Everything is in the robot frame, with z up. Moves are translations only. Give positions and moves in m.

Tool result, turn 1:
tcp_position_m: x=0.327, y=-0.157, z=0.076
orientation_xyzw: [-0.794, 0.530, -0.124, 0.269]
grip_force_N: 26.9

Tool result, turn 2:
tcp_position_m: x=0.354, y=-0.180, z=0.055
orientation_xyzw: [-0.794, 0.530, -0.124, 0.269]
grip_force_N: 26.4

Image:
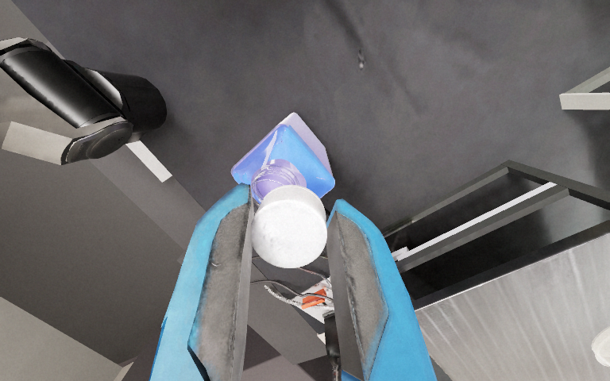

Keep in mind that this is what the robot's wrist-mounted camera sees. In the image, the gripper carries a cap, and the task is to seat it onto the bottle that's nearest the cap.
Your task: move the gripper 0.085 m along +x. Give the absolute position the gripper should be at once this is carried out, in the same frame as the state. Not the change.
x=0.439, y=-0.180, z=0.055
